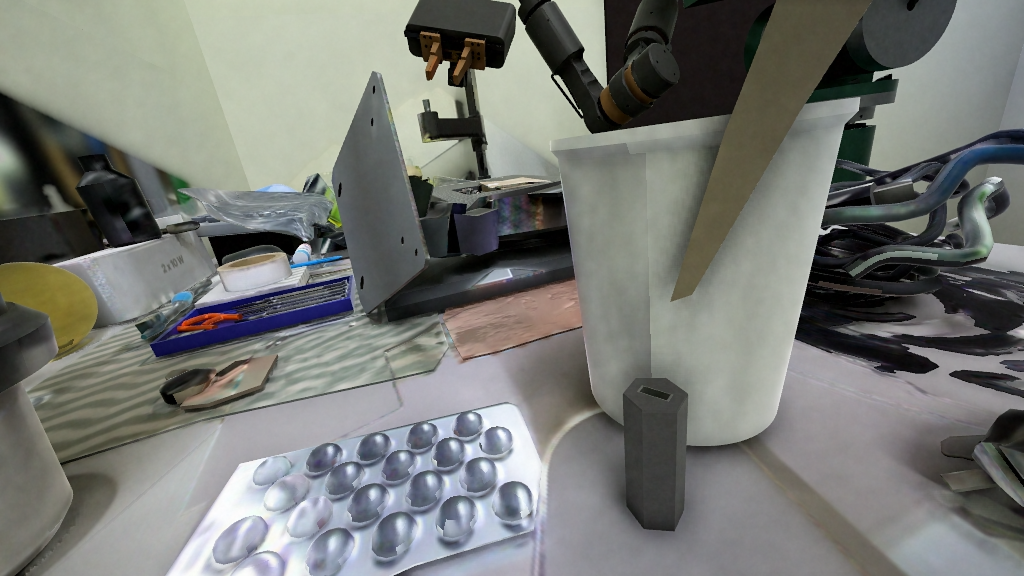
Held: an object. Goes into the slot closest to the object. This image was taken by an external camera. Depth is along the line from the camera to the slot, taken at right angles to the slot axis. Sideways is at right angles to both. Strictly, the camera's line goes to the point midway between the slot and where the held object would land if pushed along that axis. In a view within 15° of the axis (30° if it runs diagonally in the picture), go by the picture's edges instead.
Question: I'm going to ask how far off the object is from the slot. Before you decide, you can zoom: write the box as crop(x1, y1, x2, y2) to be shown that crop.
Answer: crop(540, 170, 820, 450)
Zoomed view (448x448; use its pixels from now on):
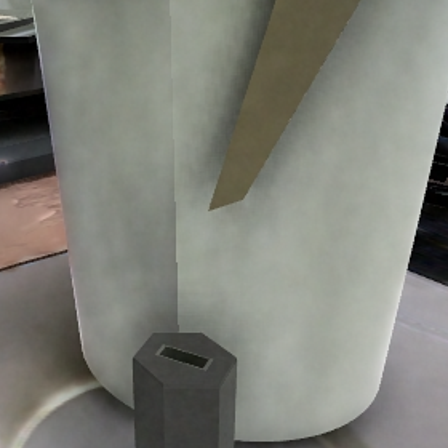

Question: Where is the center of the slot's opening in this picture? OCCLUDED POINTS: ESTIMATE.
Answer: x=183, y=357

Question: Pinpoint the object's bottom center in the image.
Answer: x=213, y=210

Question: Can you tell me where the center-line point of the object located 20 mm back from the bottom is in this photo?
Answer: x=276, y=88

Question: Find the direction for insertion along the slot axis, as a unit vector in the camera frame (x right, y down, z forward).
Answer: [0.13, 0.93, 0.34]

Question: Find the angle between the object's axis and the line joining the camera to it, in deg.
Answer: 61

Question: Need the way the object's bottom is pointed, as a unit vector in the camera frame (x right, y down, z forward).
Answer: [-0.17, 0.80, 0.57]

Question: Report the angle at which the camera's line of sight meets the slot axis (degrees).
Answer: 54

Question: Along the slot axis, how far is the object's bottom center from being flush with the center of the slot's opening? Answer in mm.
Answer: 21.5 mm

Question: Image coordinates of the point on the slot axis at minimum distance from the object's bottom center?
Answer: x=183, y=228

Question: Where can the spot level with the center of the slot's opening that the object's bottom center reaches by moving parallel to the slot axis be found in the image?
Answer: x=211, y=334

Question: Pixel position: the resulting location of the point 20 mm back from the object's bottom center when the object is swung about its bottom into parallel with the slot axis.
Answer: x=215, y=75

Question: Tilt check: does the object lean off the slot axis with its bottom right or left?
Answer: left

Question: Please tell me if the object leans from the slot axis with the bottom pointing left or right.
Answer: left

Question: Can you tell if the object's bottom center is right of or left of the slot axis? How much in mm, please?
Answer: 3.9 mm right

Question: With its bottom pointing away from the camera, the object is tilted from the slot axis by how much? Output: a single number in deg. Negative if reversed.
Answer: 9

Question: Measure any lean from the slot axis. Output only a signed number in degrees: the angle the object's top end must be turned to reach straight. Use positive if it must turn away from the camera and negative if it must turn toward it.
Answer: 9

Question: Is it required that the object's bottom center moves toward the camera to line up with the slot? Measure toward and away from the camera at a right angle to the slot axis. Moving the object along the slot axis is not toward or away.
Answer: yes

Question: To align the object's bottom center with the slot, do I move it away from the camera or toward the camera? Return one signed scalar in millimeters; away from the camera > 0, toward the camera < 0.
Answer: -6.6
